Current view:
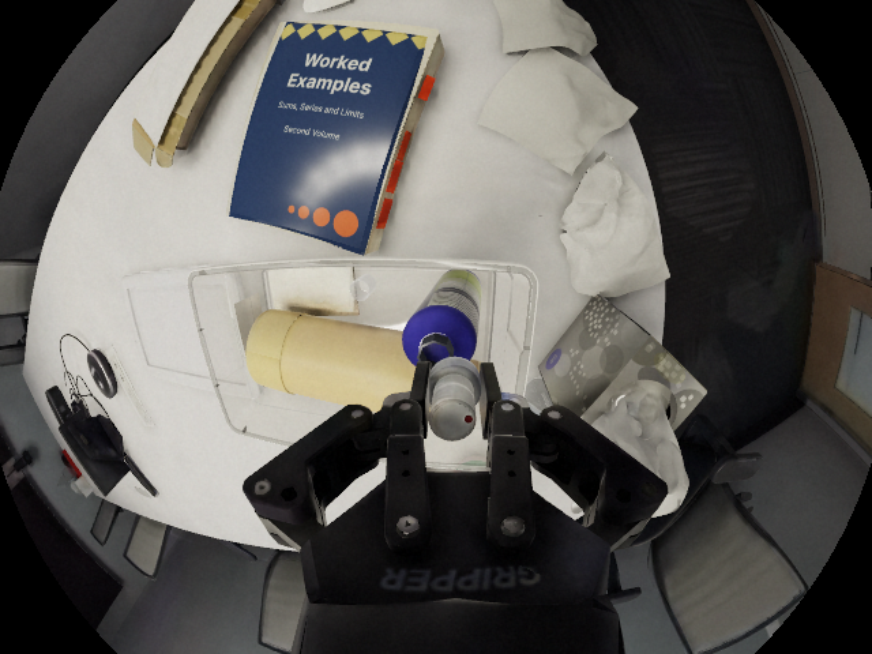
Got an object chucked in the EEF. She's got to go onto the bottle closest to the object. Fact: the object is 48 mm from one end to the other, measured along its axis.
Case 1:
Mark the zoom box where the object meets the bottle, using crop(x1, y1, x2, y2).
crop(370, 310, 530, 470)
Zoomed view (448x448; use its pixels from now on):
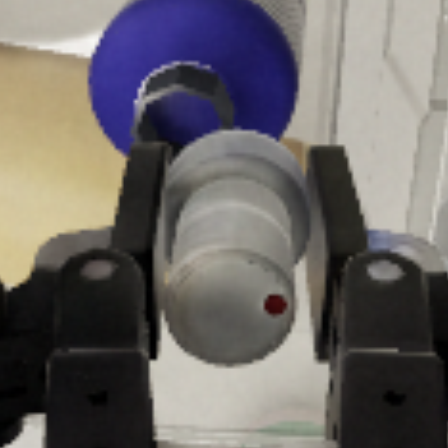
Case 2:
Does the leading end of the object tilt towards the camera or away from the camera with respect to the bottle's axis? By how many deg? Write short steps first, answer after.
If it were straight, the object would be seen about 31° from end-on
It's seen about 19° from end-on
Its rear end leans 31 - 19 = 12° towards the camera, so its leading end points away from the camera
=> 12° away
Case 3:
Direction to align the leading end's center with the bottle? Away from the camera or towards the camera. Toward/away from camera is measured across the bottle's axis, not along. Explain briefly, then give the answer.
Leading end at (235, 199), bottle at (180, 131)
Gap along the axis ≈ 29.5 mm
Pushed straight on, it lands at (241, 130)
Its miss has a component of 9.5 px towards the camera
Scale that way ≈ 4.04 px/mm
Offset = 9.5 / 4.04 = 2.4 mm
=> away
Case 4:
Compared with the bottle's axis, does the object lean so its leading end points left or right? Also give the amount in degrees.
2° left
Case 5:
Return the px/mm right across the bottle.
4.5
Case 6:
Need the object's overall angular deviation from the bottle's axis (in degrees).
13
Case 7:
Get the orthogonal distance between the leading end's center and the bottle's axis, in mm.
13.3
